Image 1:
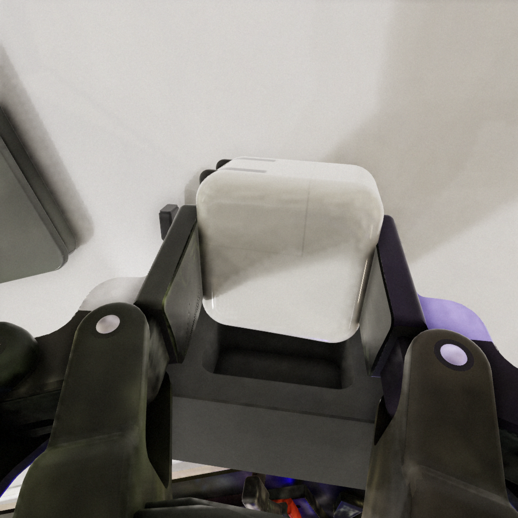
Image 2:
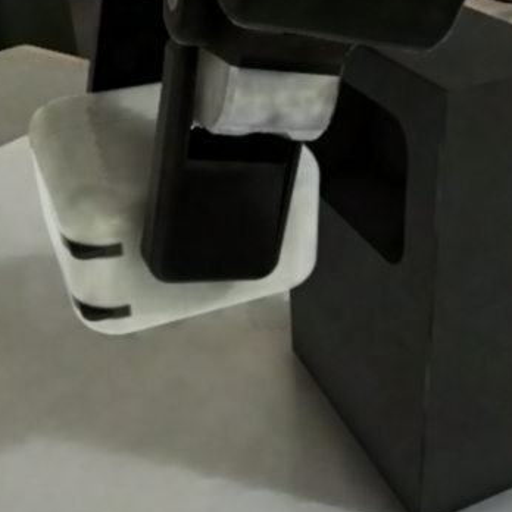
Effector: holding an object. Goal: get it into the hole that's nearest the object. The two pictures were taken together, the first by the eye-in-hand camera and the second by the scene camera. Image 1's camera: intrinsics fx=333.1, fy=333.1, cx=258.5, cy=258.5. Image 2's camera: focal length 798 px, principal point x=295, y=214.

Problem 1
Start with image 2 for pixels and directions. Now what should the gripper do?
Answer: Twist the object 5 degrees anticlockwise, as seen from its rear end. Then guide it straight in.

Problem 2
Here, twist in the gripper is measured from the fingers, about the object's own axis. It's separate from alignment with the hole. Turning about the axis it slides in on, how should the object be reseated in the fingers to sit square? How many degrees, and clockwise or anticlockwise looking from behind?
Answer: 7 degrees anticlockwise

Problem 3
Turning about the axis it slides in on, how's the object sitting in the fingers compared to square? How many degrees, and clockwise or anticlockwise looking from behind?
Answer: 7 degrees clockwise
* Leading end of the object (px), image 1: x=281, y=311
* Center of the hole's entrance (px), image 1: x=278, y=344
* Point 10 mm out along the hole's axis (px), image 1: x=280, y=321
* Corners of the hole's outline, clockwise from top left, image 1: x=220, y=310, x=346, y=323, x=357, y=391, x=196, y=371
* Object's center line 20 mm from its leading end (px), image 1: x=286, y=255
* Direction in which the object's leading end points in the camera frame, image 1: [-0.03, 0.88, 0.48]
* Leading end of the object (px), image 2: x=282, y=168
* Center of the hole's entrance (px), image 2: x=345, y=154
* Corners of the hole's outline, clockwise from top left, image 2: x=294, y=48, x=408, y=124, x=402, y=276, x=299, y=176
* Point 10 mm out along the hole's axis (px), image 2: x=300, y=164
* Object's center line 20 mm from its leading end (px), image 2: x=185, y=189
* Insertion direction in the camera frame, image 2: [0.91, -0.23, 0.34]
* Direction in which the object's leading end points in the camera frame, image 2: [0.91, -0.21, 0.34]
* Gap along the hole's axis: 13.8 mm
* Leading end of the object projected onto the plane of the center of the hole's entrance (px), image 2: x=344, y=154
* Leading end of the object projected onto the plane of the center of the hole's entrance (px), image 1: x=279, y=344
